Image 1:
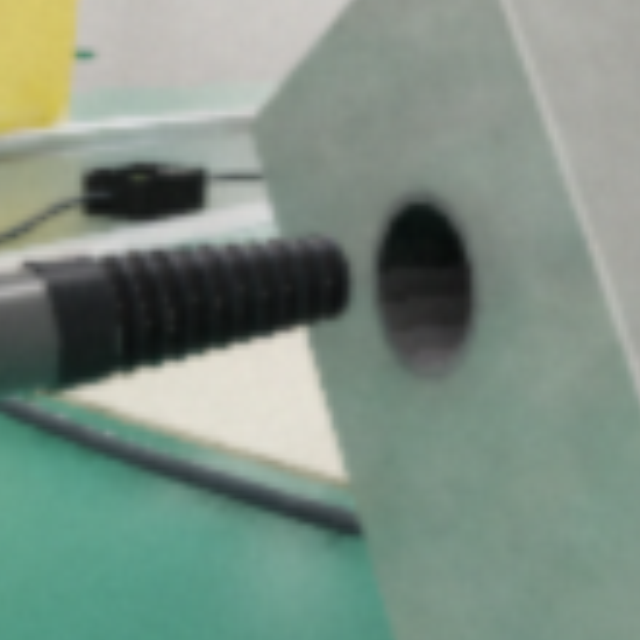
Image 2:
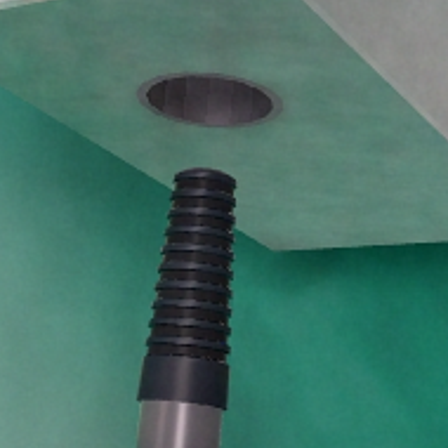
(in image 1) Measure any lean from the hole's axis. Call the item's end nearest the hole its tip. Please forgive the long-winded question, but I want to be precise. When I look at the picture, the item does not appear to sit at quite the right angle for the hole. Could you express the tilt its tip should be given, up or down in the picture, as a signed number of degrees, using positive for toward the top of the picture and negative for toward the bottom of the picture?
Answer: -4°
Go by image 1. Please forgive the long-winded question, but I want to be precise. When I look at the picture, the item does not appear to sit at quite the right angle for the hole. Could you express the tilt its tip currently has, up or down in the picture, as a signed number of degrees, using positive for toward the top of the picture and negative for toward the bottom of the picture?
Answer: +4°
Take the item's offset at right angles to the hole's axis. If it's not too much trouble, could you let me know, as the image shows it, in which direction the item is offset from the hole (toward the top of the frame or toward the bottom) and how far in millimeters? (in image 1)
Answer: Toward the top of the frame, 1.8 mm
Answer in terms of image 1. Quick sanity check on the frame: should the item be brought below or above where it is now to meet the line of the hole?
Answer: Below
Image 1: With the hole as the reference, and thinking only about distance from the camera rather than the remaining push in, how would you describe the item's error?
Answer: Closer to the camera than the target
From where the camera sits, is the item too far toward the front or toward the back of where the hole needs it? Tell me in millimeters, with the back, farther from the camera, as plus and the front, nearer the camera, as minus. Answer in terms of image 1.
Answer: -0.9 mm
